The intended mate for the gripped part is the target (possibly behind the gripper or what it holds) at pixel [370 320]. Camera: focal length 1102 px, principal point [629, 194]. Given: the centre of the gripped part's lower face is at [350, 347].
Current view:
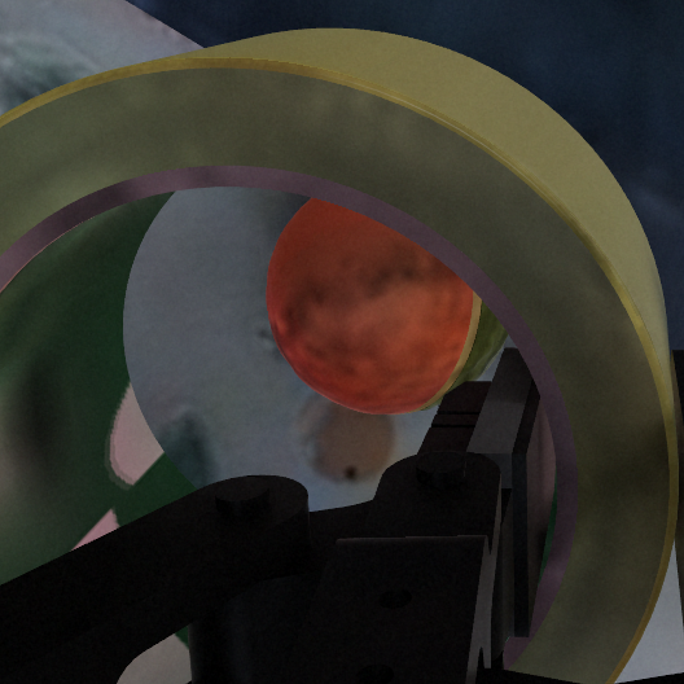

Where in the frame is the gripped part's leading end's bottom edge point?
[367, 630]

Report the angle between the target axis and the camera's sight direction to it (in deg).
18

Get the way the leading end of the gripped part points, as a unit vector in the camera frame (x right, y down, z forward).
[0.01, -0.22, 0.98]

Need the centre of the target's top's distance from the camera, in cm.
20.4 cm

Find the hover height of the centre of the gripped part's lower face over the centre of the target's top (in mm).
17.7

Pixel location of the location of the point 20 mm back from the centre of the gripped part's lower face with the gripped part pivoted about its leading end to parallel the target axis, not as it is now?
[322, 385]

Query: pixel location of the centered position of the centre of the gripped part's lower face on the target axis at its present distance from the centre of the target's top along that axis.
[350, 347]

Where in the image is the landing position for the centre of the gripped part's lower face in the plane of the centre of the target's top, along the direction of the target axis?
[370, 320]

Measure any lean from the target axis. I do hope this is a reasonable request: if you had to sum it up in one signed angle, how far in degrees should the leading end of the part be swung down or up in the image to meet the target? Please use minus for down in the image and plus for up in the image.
-5°

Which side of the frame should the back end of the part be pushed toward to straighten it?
Right

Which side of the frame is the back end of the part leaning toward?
Left
